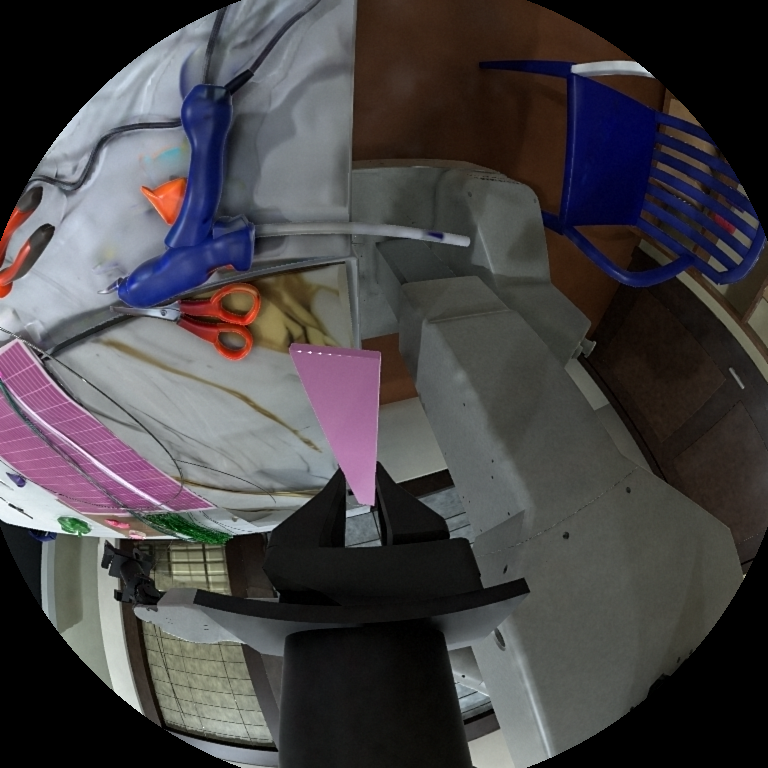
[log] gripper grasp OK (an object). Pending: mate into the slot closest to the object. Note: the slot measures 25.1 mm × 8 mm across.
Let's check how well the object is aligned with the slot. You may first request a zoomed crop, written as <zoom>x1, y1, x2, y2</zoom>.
<zoom>290, 460, 390, 560</zoom>
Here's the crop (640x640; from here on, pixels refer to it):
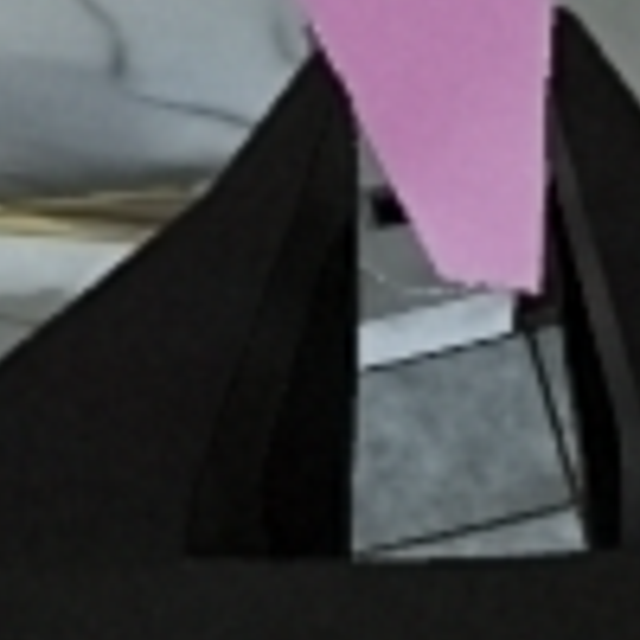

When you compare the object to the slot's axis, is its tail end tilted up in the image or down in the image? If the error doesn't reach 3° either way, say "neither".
up

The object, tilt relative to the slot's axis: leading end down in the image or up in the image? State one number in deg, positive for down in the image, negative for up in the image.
5

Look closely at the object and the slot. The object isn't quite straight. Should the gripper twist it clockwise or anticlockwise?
anticlockwise

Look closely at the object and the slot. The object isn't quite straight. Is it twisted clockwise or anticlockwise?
clockwise

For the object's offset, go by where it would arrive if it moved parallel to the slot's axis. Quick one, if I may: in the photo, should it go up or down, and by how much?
Up, 17.7 mm

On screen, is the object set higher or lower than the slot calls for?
lower

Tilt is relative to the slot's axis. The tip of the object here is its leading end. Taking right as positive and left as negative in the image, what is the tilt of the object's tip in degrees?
2°

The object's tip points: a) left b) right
b

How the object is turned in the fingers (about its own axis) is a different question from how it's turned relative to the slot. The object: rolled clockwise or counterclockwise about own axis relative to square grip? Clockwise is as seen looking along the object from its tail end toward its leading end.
clockwise

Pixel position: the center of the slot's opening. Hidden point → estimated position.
(430, 197)

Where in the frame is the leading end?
(490, 280)

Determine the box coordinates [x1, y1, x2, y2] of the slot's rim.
[367, 167, 492, 227]

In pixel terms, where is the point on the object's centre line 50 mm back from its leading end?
(483, 253)

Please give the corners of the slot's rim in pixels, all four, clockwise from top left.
(367, 191), (484, 167), (492, 204), (375, 227)

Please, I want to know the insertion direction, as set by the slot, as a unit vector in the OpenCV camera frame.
[-0.07, 0.42, 0.90]

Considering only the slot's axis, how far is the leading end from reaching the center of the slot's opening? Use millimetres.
Hard to tell from nearly end-on: about 12 to 52 mm. A side view would settle it.

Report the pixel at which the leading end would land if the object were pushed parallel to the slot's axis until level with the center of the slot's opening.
(488, 282)
